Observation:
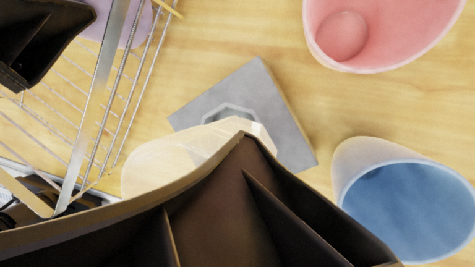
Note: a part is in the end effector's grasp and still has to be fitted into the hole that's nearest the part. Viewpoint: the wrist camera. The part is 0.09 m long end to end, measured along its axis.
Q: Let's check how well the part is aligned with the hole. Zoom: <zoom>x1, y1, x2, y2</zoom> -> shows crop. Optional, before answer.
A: <zoom>150, 60, 320, 230</zoom>
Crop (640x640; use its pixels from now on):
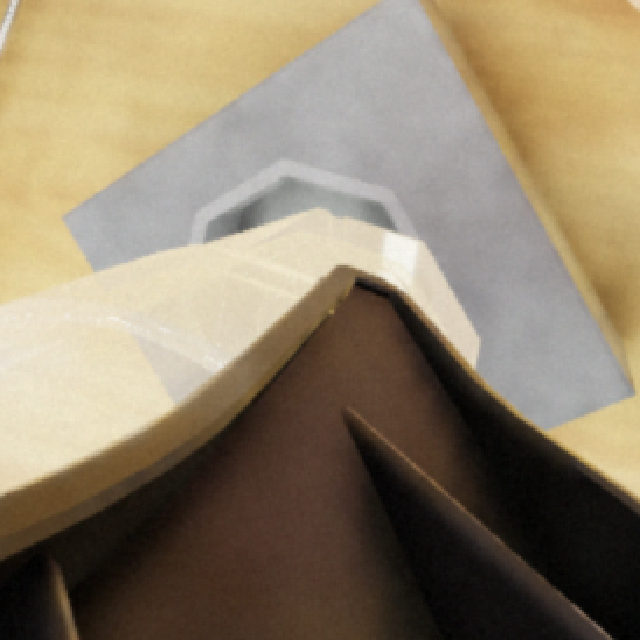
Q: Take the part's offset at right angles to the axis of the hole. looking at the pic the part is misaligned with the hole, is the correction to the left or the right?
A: to the left
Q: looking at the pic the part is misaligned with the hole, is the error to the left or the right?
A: to the right
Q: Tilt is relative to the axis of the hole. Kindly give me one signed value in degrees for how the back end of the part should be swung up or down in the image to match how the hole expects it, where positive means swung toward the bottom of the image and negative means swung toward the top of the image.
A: -4°
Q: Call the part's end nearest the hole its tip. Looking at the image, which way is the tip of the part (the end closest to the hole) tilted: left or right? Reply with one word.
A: right
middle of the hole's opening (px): (305, 302)
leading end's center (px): (342, 342)
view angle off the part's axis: 30°
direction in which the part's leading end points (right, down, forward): [0.35, -0.30, 0.89]
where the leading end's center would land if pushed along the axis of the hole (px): (373, 304)
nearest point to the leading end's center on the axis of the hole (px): (264, 339)
